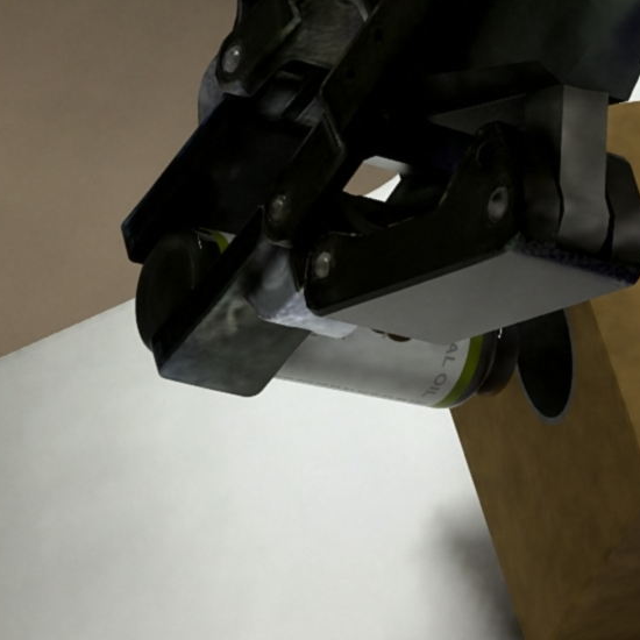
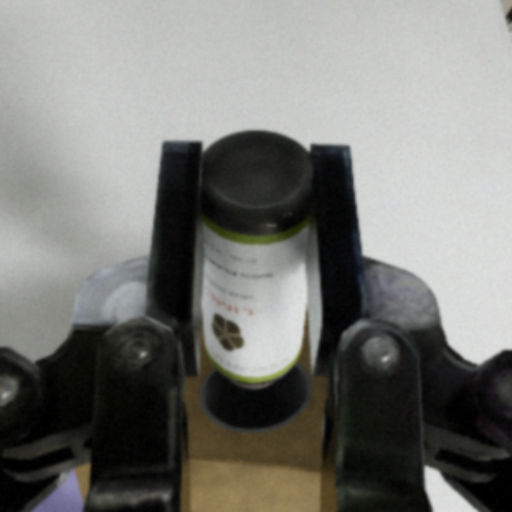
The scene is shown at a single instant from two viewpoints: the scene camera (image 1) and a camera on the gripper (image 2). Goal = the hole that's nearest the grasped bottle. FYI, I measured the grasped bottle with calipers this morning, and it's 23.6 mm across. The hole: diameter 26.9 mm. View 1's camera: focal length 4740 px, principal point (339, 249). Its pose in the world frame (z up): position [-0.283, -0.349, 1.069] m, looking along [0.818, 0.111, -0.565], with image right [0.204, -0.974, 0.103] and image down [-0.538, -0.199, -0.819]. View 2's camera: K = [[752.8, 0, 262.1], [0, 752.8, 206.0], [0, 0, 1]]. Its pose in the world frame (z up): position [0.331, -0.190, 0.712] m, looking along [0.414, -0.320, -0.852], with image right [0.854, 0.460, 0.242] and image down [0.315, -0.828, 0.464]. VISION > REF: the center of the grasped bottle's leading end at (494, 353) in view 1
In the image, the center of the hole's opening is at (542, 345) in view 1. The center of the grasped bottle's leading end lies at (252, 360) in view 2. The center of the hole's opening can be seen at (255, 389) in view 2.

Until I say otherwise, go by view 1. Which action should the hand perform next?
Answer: Swing the grasped bottle's tail end 16 degrees toward the bottom of the picture and 13 degrees further from the camera, pivoting on its leading end. Then push it straight in.
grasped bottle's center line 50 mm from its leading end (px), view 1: (262, 308)
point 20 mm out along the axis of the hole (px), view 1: (441, 359)
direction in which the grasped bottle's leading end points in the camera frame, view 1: [0.84, 0.17, 0.52]
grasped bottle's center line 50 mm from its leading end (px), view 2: (255, 237)
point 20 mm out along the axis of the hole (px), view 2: (249, 329)
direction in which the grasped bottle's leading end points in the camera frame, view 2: [-0.02, 0.65, 0.76]
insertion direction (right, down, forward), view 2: [0.07, 0.87, 0.49]
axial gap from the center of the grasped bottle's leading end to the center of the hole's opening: 9 mm
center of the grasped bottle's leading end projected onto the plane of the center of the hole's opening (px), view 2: (255, 388)
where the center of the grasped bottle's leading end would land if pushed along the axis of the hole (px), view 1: (541, 347)

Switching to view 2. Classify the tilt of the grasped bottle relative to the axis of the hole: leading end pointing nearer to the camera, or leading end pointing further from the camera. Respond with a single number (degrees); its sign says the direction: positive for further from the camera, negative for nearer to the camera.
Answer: 20

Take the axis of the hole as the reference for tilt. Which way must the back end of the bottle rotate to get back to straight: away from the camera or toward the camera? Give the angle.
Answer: Away from the camera, 20°
